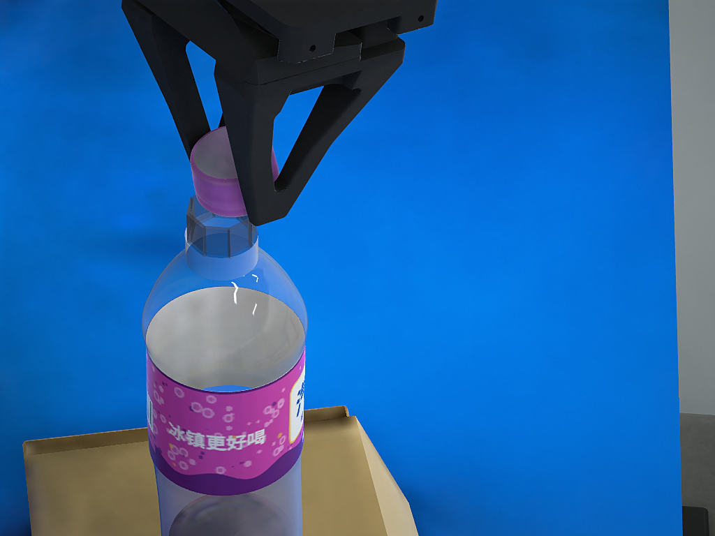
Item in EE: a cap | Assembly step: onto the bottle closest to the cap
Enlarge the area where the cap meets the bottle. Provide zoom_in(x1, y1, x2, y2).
zoom_in(160, 120, 320, 280)
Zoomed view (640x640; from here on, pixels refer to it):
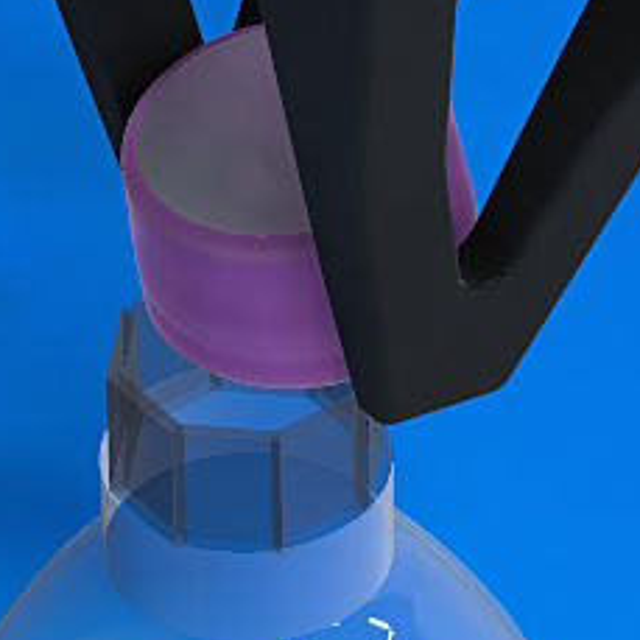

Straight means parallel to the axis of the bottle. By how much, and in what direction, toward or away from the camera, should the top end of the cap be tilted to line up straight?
6° away from the camera

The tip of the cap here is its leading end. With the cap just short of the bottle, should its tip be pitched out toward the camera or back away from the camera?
Out toward the camera

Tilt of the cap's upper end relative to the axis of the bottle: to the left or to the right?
left

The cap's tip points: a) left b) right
b

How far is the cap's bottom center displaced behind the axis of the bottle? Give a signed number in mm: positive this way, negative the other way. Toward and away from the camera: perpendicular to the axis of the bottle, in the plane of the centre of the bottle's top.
+4.4

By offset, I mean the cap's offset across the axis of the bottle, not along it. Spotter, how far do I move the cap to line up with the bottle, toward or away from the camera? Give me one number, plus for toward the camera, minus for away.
+4.4 mm

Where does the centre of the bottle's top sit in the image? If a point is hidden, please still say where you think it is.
(243, 353)

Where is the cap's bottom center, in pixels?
(313, 266)

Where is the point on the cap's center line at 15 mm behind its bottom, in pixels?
(288, 145)

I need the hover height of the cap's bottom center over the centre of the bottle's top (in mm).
6.2 mm

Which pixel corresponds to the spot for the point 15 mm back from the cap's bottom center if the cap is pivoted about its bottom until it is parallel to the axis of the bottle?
(310, 132)

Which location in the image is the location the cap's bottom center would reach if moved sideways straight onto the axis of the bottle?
(242, 299)

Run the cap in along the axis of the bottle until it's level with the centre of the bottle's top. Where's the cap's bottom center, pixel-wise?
(313, 320)
